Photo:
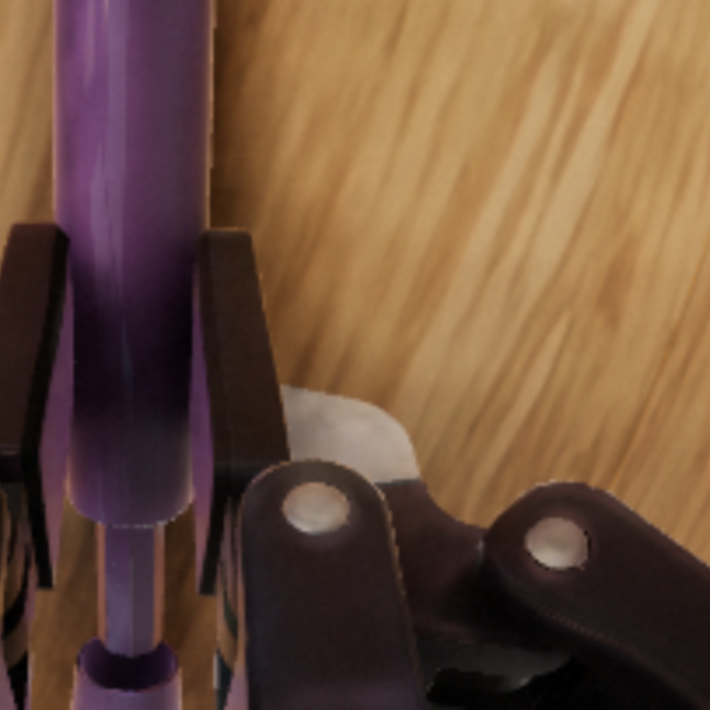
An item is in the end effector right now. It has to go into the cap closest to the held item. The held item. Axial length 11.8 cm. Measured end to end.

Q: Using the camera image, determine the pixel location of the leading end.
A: (130,636)
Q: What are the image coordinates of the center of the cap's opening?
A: (127,660)
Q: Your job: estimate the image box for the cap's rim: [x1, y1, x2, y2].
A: [81, 631, 173, 691]
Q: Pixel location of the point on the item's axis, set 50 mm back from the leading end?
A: (131,335)
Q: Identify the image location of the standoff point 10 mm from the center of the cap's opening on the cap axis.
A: (128,611)
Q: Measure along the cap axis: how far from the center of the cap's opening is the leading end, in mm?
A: 3.2 mm
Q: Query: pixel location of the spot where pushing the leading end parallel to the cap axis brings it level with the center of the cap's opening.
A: (130,651)
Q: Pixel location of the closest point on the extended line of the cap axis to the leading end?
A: (128,645)
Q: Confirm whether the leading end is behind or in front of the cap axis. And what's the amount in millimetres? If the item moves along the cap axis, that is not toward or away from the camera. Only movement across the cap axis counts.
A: behind, 2.0 mm
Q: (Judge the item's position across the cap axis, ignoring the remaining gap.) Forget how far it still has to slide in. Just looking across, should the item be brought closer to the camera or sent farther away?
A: closer
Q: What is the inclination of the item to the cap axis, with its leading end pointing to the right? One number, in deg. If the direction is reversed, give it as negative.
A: 1
